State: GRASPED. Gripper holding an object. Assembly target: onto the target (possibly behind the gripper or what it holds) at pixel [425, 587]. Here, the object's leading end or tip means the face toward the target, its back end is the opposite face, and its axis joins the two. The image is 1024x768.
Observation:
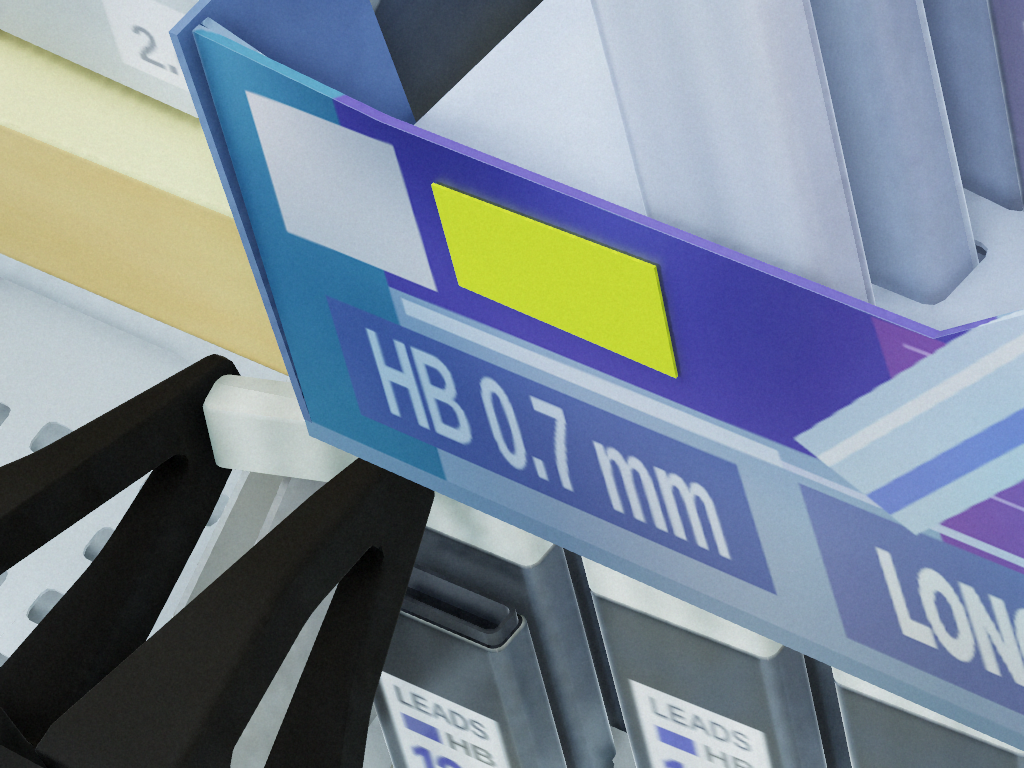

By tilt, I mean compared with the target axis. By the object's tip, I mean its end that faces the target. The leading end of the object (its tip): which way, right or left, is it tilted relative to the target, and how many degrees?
Left, 4°
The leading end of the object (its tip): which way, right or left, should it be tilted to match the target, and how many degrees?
Right, 4°
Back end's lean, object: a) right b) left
a
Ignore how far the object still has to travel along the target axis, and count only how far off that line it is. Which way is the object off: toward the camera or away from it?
Away from the camera, 11.3 mm.
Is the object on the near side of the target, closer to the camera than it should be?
No
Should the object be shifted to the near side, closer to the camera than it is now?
Yes
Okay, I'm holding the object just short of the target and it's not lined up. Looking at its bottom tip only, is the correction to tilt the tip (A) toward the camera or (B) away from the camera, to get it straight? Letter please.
B
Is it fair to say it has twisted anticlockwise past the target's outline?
Yes
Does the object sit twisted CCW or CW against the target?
It sits twisted 18° CCW.
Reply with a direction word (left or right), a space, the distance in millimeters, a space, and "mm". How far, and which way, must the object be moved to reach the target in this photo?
right 9.2 mm
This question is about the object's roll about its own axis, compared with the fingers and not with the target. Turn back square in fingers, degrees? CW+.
+20°
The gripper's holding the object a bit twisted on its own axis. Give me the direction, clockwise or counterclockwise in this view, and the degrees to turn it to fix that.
Clockwise, 20°
